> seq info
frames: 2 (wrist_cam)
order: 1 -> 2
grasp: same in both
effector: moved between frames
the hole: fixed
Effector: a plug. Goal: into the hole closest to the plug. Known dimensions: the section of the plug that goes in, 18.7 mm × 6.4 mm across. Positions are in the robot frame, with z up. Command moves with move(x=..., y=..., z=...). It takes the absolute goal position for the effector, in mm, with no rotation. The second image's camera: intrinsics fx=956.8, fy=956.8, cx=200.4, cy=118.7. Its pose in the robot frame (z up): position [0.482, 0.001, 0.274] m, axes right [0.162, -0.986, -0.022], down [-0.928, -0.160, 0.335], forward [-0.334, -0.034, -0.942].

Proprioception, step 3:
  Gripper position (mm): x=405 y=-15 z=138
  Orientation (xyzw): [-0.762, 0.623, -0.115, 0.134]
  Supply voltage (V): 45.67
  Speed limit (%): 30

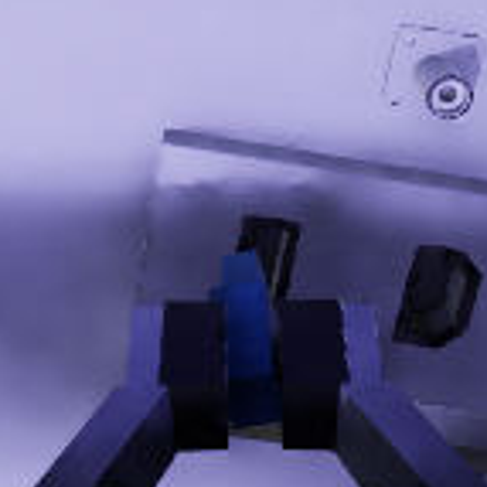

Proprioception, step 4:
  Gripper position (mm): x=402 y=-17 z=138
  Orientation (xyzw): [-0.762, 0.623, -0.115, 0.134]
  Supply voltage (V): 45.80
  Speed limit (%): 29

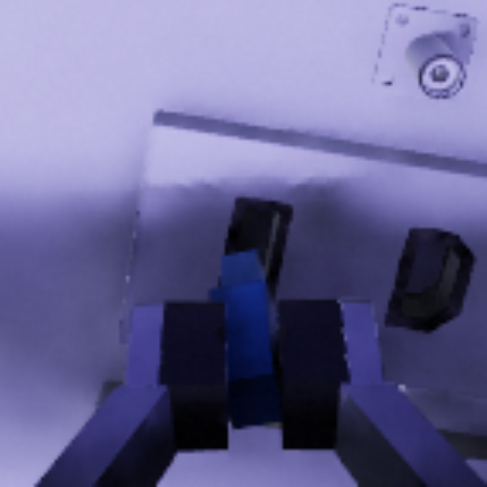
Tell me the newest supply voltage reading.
45.80 V
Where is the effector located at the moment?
x=402 y=-17 z=138
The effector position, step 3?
x=405 y=-15 z=138
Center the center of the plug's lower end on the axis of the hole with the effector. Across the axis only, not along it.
move(x=398, y=-19, z=138)
